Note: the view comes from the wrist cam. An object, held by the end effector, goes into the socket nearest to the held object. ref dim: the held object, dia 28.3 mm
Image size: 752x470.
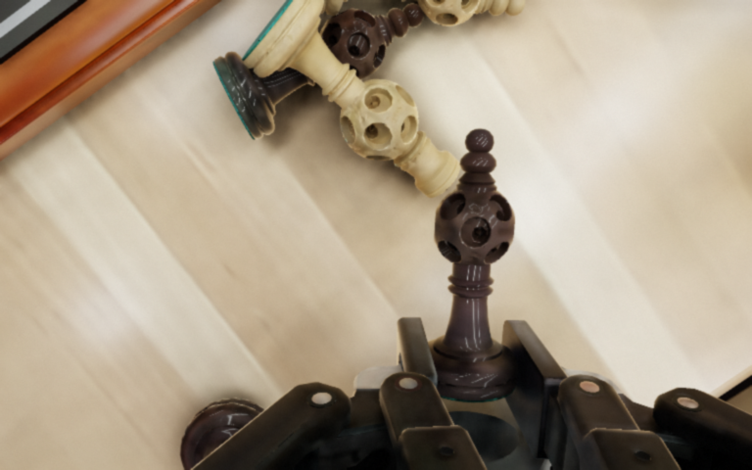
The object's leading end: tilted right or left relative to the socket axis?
Left
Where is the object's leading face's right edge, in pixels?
(517, 384)
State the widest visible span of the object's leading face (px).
103 px
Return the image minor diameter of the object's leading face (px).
42 px
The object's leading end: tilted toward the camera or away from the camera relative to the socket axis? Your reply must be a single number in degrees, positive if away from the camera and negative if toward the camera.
1.4
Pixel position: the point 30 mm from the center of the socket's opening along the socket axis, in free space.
(461, 328)
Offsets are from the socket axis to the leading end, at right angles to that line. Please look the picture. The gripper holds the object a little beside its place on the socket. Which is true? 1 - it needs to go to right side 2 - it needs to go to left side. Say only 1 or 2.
2
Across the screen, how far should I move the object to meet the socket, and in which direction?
0.9 mm to the left
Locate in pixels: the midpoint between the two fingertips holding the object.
(460, 346)
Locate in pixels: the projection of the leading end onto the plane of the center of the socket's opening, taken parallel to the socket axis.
(466, 425)
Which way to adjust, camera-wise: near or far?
Near.
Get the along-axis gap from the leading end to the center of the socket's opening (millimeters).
13.2 mm
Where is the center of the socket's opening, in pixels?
(463, 435)
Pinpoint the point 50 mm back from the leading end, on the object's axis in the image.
(472, 202)
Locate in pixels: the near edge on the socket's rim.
(463, 464)
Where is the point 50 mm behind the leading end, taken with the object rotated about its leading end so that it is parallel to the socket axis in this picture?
(462, 201)
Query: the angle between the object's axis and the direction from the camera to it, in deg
66.4°
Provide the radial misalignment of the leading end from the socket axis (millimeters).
5.7 mm
